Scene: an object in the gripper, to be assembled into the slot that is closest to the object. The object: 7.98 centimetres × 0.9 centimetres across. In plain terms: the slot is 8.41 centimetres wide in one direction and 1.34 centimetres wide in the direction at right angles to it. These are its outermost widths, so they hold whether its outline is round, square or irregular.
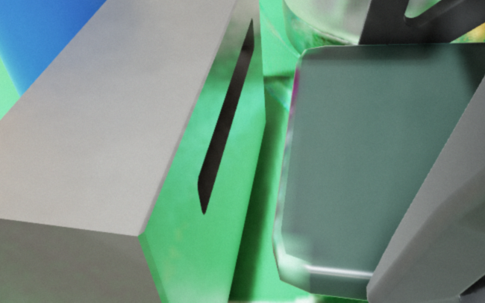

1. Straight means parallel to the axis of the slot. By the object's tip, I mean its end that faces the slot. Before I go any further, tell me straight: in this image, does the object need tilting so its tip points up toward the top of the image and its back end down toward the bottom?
Yes
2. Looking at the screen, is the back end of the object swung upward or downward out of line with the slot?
upward
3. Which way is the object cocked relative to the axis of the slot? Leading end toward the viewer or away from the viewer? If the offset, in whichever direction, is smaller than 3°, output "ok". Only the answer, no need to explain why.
ok
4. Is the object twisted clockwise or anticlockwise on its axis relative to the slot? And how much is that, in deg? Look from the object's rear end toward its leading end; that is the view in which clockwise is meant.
1° anticlockwise
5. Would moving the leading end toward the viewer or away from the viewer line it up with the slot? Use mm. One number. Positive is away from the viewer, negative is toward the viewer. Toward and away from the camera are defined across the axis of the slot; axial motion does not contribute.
20.6
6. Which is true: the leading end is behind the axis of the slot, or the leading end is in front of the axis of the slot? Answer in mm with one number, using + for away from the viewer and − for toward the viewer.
-20.6
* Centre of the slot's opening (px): (232, 98)
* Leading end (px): (286, 140)
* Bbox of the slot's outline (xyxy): [196, 15, 254, 219]
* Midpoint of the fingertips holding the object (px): (383, 152)
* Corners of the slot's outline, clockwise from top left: (252, 15), (254, 46), (203, 219), (196, 183)
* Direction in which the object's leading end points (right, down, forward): [-0.96, -0.02, 0.28]
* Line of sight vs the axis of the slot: 78°
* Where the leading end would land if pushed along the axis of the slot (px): (215, 135)
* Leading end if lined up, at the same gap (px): (294, 100)
